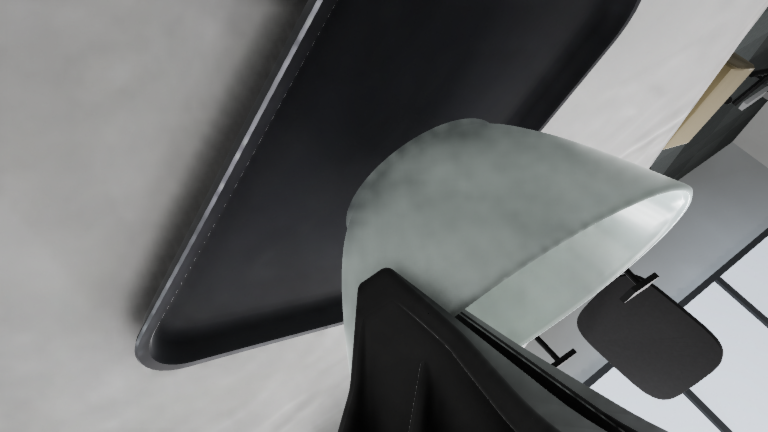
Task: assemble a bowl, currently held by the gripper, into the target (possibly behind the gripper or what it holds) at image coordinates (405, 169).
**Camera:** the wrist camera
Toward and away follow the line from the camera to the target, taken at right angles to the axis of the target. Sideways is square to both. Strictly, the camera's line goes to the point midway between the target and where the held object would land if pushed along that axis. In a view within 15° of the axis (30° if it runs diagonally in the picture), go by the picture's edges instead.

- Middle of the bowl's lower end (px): (423, 185)
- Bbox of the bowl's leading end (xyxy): [345, 117, 497, 241]
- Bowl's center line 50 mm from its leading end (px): (508, 301)
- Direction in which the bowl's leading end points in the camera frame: [-0.50, -0.75, 0.43]
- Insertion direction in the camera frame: [-0.58, -0.69, 0.43]
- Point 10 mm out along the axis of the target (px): (422, 187)
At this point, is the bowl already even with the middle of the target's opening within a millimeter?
No
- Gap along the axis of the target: 13 mm
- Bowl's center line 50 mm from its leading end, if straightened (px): (521, 291)
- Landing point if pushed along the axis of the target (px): (401, 161)
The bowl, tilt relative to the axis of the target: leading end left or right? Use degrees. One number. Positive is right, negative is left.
6
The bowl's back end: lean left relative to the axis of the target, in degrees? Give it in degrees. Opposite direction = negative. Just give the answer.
6
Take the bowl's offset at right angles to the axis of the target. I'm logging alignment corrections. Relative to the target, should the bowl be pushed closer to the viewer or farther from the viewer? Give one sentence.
It should be pushed farther from the viewer.
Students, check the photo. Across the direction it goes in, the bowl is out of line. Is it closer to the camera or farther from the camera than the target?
Closer
